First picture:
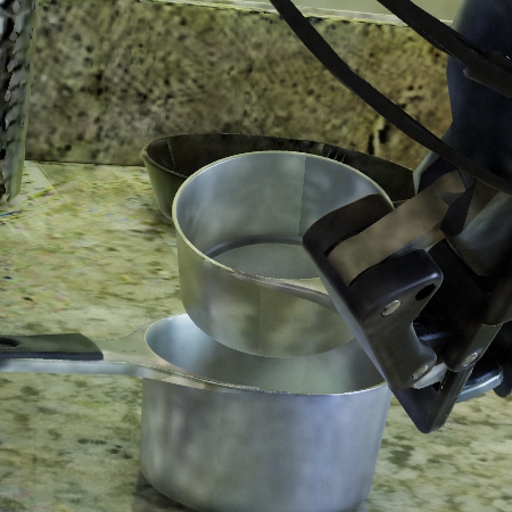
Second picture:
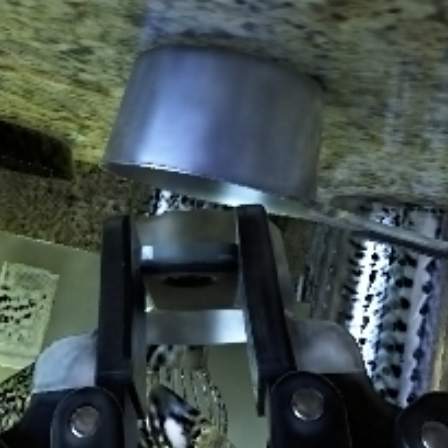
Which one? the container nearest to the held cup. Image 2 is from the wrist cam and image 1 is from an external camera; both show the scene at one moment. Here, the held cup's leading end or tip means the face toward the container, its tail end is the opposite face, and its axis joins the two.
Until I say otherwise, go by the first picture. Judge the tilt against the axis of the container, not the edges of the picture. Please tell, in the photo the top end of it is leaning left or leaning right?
left

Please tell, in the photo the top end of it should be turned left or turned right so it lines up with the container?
right

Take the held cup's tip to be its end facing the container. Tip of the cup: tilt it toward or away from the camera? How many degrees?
Toward, 22°
